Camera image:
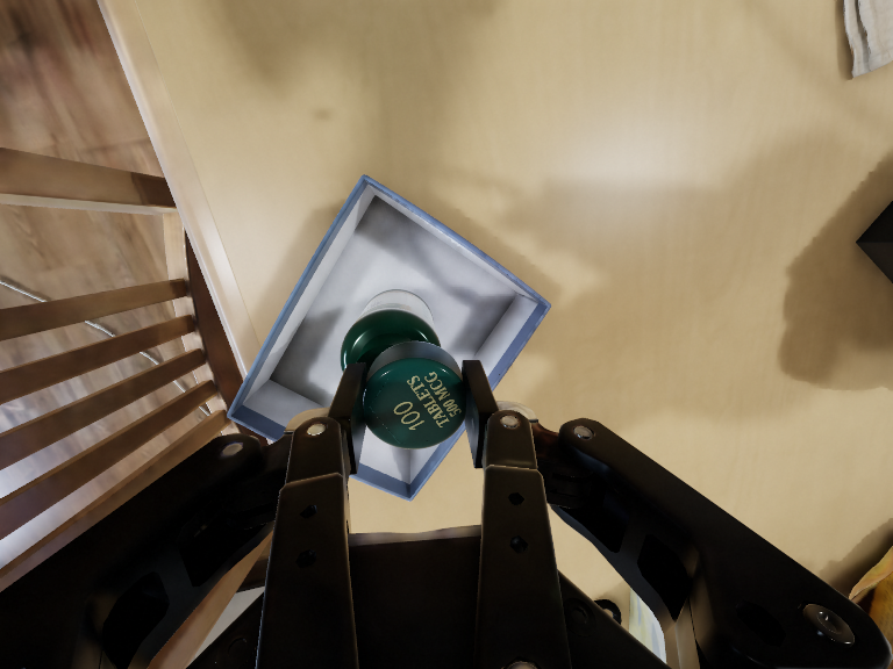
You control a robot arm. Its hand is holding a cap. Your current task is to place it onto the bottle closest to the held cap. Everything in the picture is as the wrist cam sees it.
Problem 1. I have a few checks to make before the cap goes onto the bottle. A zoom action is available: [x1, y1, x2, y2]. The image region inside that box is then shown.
[280, 290, 490, 500]
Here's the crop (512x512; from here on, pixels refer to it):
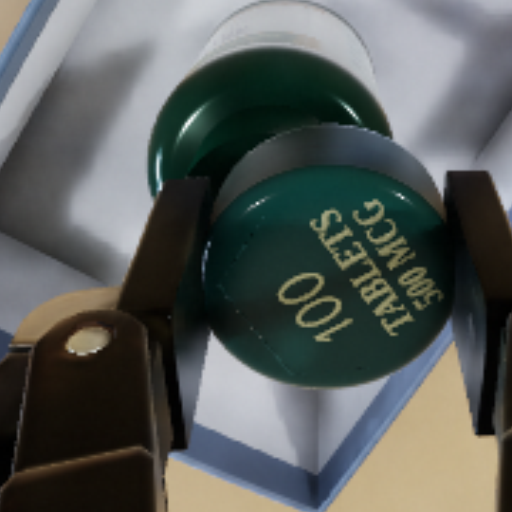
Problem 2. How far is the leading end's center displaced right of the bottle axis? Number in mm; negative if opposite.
11.0
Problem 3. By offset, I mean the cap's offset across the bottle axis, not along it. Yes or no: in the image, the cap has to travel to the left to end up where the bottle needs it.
Yes
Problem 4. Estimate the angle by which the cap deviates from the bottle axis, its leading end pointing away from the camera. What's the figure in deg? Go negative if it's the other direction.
-7
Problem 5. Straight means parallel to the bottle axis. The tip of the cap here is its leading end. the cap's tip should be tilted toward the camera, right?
no
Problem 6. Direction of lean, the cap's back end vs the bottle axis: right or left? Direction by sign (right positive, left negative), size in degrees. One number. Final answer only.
-1
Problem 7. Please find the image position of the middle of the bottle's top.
[266, 219]
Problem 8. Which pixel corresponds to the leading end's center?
[330, 229]
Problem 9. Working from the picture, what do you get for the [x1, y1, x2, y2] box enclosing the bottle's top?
[174, 134, 355, 300]
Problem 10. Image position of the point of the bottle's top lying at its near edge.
[270, 133]
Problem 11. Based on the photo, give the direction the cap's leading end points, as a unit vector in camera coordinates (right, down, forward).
[-0.08, -0.37, 0.92]
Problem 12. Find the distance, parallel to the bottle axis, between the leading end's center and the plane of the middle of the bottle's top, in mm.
4.7 mm
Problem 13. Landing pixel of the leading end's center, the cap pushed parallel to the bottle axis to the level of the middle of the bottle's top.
[329, 218]
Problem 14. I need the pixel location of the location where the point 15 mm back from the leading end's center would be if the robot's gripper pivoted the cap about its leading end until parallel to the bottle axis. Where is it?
[331, 269]
